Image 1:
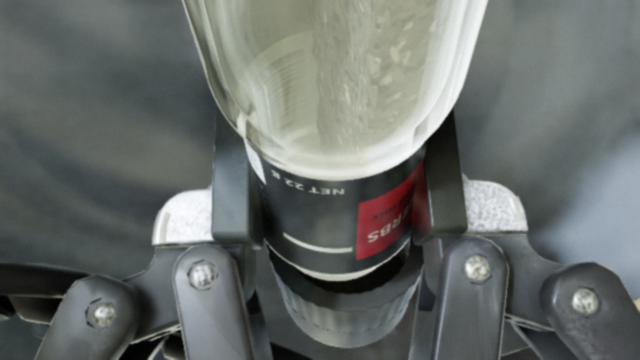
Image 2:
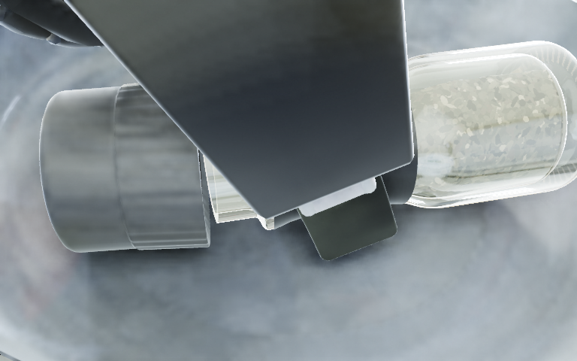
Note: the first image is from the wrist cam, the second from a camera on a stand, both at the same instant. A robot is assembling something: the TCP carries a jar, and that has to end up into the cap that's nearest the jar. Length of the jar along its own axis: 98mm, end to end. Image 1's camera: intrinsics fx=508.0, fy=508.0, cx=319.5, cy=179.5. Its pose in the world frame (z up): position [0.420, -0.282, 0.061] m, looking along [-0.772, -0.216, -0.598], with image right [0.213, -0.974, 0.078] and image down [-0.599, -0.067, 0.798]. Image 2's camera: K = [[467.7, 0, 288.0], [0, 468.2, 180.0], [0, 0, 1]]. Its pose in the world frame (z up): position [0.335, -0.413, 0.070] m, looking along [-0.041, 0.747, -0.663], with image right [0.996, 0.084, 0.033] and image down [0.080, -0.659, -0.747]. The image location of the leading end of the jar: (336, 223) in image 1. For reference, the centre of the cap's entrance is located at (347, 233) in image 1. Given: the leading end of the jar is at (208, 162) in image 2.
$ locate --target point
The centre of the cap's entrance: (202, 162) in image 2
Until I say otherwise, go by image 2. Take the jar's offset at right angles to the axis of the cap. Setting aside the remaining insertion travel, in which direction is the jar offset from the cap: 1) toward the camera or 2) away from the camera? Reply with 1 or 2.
2
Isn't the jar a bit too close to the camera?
No
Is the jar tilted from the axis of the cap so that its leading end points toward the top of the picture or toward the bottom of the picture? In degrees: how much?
down, 4 degrees
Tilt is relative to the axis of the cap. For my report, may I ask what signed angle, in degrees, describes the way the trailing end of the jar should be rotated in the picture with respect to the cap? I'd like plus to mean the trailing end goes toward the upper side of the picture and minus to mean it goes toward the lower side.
-4°
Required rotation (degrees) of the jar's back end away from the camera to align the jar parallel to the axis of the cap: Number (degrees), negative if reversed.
2
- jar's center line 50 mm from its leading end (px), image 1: (336, 99)
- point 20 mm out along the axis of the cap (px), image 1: (349, 190)
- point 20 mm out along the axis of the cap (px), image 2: (277, 156)
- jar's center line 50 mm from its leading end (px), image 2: (386, 138)
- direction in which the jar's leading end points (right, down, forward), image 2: [-0.99, 0.14, -0.09]
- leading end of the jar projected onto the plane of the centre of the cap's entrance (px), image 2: (203, 163)
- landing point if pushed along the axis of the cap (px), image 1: (336, 226)
